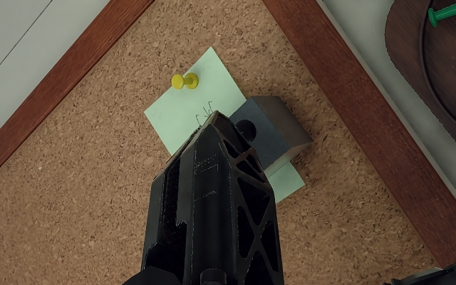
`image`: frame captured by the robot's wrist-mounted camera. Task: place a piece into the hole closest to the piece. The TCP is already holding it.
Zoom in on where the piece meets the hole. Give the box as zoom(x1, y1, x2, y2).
zoom(210, 70, 310, 170)
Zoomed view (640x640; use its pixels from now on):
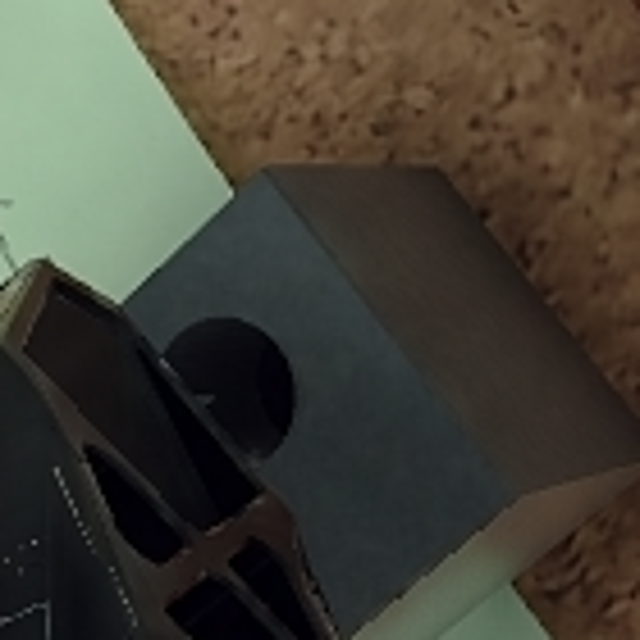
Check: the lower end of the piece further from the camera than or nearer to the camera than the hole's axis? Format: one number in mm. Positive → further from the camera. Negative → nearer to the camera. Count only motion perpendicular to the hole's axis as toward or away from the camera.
0.2
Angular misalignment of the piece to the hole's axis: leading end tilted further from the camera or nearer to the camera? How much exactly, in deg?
Nearer, 6°
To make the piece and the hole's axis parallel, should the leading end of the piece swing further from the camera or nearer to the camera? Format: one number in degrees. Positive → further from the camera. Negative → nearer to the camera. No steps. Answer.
6
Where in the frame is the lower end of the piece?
(214, 397)
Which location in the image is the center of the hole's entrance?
(223, 395)
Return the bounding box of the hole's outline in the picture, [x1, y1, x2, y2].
[153, 316, 295, 473]
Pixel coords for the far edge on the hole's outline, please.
(154, 406)
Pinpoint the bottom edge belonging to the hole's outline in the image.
(236, 473)
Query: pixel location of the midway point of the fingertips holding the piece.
(2, 349)
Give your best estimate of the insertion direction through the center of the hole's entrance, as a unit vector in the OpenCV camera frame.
[0.48, -0.09, 0.87]
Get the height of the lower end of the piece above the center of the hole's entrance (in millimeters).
1.0 mm
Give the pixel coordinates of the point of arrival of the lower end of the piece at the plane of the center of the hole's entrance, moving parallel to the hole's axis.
(221, 396)
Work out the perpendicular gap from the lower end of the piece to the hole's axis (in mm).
0.2 mm
